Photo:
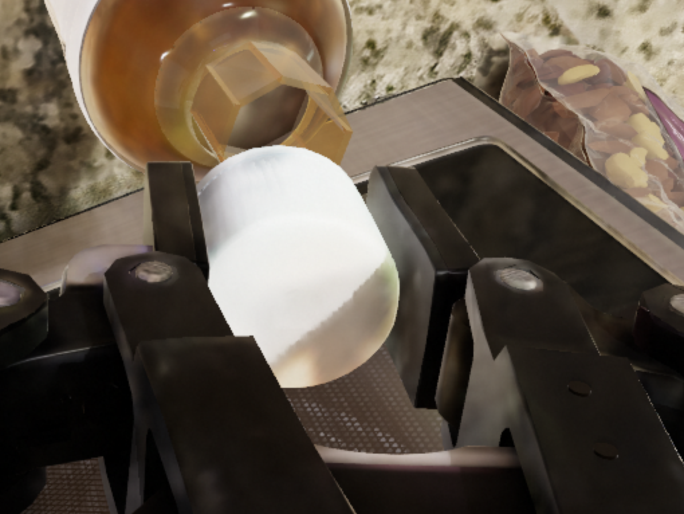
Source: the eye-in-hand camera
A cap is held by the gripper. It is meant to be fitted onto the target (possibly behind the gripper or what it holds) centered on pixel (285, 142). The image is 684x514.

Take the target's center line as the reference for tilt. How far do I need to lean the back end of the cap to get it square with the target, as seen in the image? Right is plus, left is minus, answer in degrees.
9°

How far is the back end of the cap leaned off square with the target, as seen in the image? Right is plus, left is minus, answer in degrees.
-9°

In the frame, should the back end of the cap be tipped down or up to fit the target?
up

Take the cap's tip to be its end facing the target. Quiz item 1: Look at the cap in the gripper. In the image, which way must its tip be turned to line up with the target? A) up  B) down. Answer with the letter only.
B

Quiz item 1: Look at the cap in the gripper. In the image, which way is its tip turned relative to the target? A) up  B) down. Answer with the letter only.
A

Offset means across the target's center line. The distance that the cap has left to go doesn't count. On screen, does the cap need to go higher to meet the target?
Yes

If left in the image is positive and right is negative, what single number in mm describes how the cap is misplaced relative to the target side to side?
+7.8 mm

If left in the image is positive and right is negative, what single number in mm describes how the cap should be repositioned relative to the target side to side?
-7.8 mm
